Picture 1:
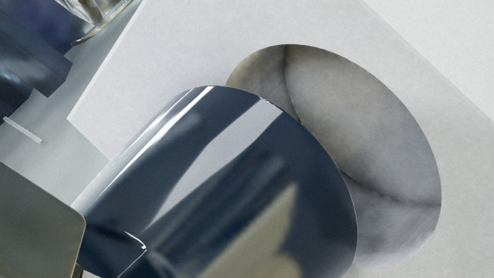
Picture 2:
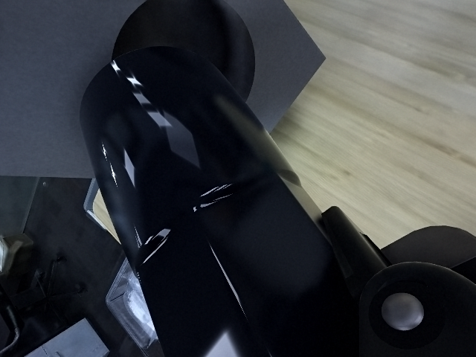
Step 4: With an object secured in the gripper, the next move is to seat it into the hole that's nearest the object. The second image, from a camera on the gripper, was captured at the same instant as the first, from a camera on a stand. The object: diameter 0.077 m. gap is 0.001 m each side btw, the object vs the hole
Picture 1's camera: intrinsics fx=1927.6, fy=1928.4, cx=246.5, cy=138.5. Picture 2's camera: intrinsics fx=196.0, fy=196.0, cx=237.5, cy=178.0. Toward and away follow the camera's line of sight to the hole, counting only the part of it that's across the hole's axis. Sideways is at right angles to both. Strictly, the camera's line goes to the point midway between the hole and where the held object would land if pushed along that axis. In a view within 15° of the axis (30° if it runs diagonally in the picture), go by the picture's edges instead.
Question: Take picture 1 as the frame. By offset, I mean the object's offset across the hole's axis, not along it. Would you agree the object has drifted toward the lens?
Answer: No
